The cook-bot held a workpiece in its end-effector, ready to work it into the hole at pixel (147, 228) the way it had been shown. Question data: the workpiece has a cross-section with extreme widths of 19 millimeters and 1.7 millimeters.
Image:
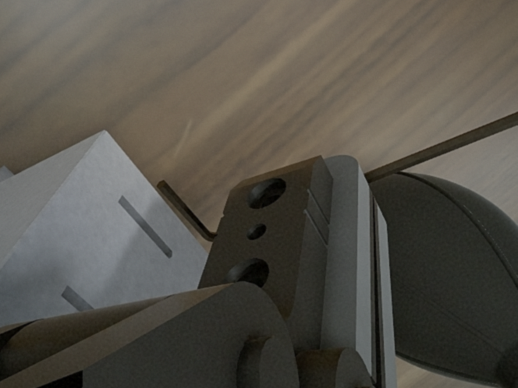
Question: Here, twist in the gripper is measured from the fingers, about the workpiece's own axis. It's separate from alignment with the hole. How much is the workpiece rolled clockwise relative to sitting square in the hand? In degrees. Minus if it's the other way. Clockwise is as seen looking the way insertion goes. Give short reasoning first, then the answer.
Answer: Across its leading end, its midline runs from [153, 187] to [208, 242]
Square in the fingers, that would run from [154, 181] to [208, 248]
So it's rolled about 10° anticlockwise
Answer: -10
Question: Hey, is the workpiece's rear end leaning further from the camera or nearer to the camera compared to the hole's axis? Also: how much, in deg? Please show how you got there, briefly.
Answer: If it were straight, the workpiece would be seen about 54° from end-on
It's seen about 64° from end-on
Its rear end leans 64 - 54 = 10° further from the camera, so its leading end points nearer to the camera
Answer: 10 degrees further
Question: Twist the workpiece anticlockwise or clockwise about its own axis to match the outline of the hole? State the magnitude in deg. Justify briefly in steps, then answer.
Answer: Across its leading end, its midline runs from [153, 187] to [208, 242]
Matched to the hole, that would run from [154, 181] to [208, 249]
So it's rolled about 11° anticlockwise
Answer: 11 degrees clockwise
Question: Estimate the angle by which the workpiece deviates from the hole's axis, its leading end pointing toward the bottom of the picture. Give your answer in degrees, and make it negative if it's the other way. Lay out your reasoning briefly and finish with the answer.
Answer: Leading end at [182, 217]
50 mm back along its center line: [463, 96]
If it were straight, that would be at [480, 124]
The difference has a component of 34.0 px toward the top of the picture
At about 7.19 px/mm, that's 34.0 / 7.19 = 4.7 mm
Its rear end leans asin(4.7 / 50) = 5° that way, so its leading end points toward the bottom of the picture
Answer: 5
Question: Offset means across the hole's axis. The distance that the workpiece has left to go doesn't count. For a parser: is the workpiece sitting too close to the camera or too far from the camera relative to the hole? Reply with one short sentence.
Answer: It is too close to the camera.
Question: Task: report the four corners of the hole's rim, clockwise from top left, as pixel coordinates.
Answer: [122, 194], [173, 252], [170, 260], [117, 202]
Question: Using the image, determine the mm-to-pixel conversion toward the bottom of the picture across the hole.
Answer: 4.4
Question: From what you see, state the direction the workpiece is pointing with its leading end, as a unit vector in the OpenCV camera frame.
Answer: [-0.86, 0.36, 0.37]
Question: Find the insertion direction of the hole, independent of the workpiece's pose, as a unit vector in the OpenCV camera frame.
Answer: [-0.82, 0.25, 0.52]
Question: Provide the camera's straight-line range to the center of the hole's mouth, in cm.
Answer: 10.3 cm
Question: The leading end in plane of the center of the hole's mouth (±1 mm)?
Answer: No
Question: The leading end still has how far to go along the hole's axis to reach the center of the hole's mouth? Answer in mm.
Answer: 17.8 mm
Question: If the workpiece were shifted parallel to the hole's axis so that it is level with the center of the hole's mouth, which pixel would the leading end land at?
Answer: [117, 237]
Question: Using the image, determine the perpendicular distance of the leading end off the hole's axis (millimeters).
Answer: 9.9
